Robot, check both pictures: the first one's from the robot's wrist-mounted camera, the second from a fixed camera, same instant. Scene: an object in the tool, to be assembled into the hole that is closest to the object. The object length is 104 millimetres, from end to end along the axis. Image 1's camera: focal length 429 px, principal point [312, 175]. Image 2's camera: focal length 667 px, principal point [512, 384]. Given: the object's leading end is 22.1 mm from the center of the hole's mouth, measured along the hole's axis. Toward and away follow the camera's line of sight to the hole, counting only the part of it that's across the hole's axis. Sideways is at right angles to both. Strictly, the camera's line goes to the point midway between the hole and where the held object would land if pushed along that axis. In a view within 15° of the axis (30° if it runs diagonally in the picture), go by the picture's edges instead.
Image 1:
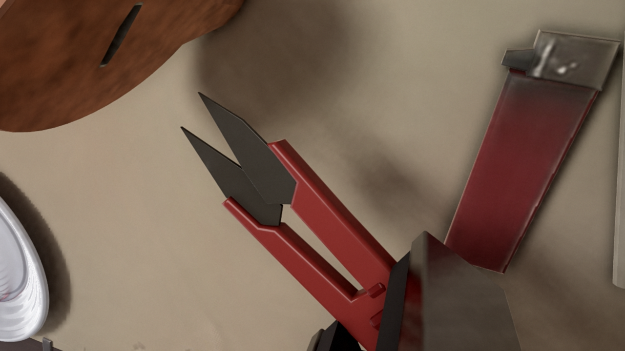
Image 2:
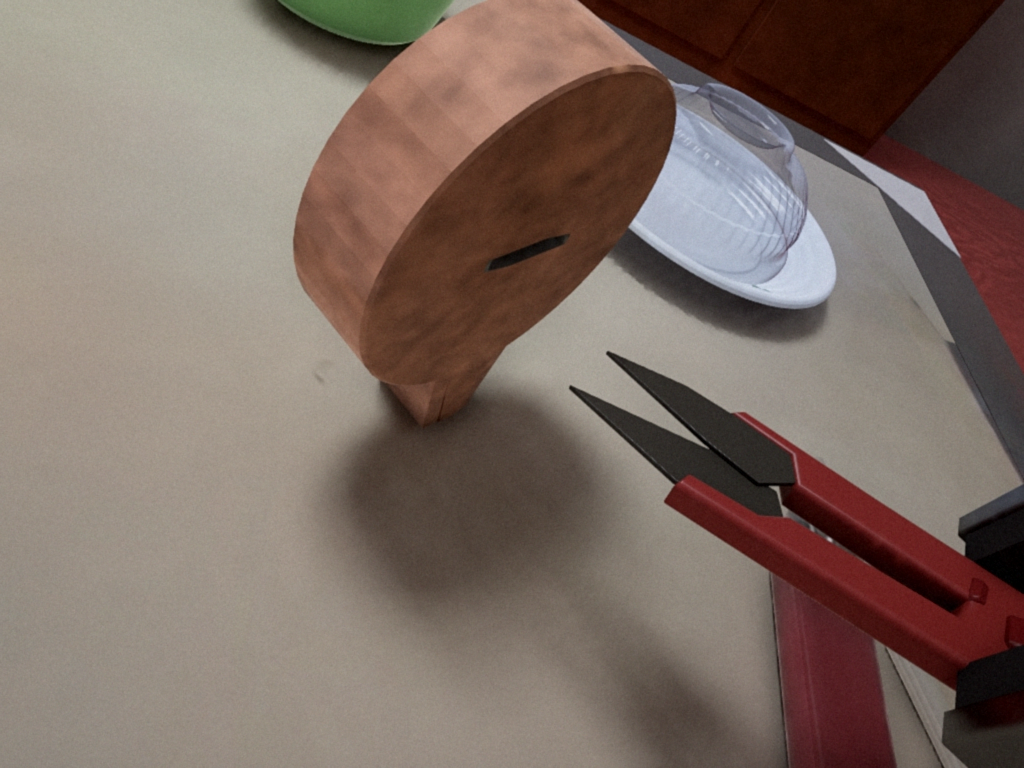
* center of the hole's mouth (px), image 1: [119, 36]
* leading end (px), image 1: [189, 109]
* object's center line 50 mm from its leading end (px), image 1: [325, 253]
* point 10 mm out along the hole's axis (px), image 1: [149, 68]
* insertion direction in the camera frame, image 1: [-0.68, -0.73, -0.07]
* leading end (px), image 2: [588, 368]
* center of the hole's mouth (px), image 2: [529, 251]
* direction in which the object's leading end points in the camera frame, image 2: [-0.79, -0.54, 0.30]
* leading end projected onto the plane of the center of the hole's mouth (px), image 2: [504, 277]
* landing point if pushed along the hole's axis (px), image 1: [128, 44]
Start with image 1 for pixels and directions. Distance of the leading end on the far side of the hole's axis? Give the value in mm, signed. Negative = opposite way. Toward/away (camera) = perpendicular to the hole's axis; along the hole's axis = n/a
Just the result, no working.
+6
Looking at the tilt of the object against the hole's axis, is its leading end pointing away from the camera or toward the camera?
away
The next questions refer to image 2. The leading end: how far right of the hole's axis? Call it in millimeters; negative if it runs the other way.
-6
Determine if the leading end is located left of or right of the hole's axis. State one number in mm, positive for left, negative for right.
+6
